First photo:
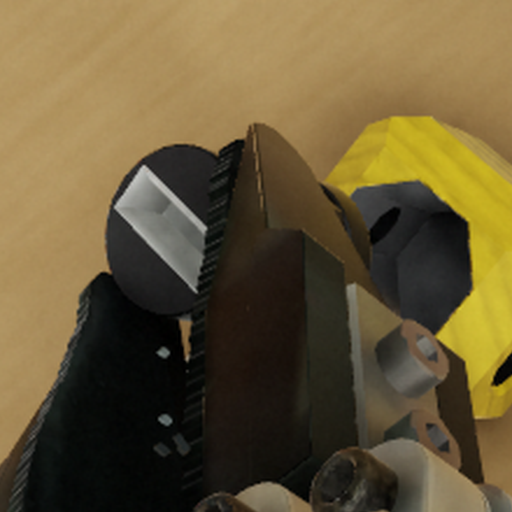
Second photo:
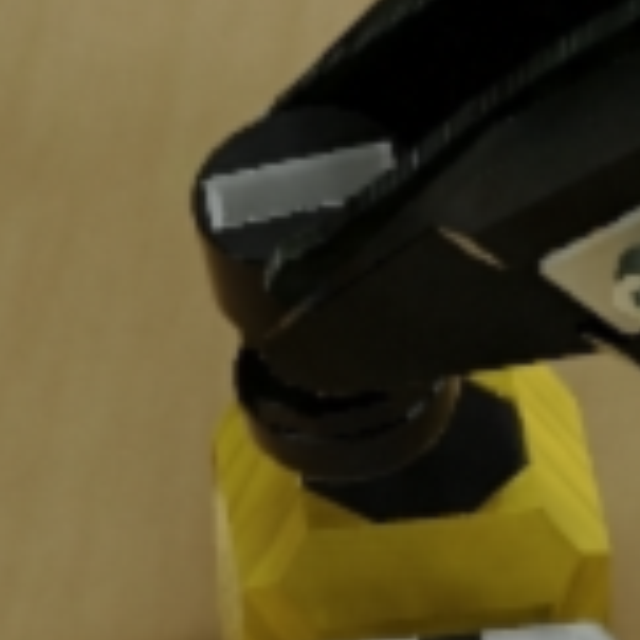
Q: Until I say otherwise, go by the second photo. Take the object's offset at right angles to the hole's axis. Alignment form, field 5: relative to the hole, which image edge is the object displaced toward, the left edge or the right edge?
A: Left edge

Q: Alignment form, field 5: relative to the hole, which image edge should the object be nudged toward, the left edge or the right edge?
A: Right edge

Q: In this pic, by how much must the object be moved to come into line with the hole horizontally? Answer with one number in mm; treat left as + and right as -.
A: -4.2 mm

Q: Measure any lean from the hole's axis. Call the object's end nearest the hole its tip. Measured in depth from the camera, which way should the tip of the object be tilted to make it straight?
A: Toward the camera

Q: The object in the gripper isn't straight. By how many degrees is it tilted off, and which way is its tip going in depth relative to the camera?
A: 6°, tip away from the camera

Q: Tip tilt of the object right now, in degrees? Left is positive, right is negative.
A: -8°

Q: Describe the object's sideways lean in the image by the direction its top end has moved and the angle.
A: Left, 8°

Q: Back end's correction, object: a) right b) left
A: a

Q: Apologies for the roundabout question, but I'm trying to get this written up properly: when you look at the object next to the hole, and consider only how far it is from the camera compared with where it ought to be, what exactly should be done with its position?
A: Move it farther from the camera
